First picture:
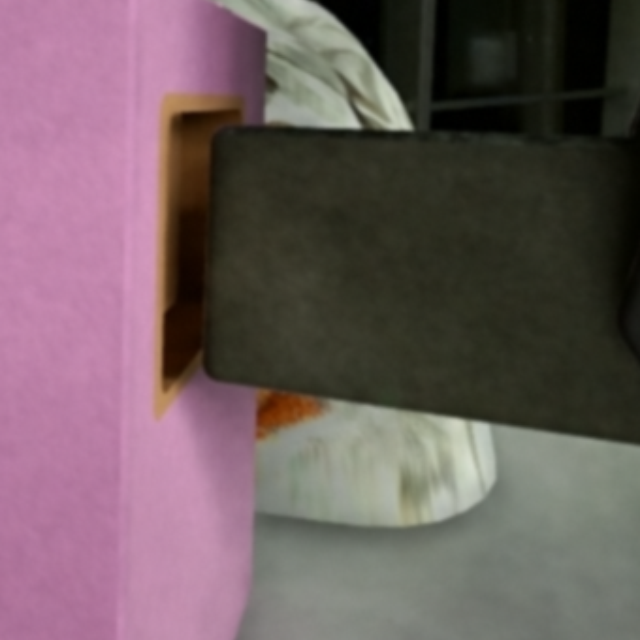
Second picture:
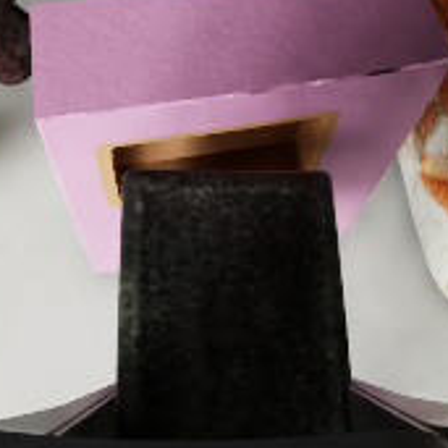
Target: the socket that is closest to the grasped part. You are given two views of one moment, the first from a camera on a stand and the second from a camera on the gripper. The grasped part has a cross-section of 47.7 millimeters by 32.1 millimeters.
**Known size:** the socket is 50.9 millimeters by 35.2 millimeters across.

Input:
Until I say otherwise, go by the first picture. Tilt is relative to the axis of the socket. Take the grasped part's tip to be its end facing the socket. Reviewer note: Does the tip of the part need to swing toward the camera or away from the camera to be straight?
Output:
The tip needs to swing 9.2° toward the camera.
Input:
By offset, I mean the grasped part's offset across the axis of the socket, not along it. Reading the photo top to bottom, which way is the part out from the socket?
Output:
Toward the bottom
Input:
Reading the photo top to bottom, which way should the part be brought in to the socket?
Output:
Toward the top
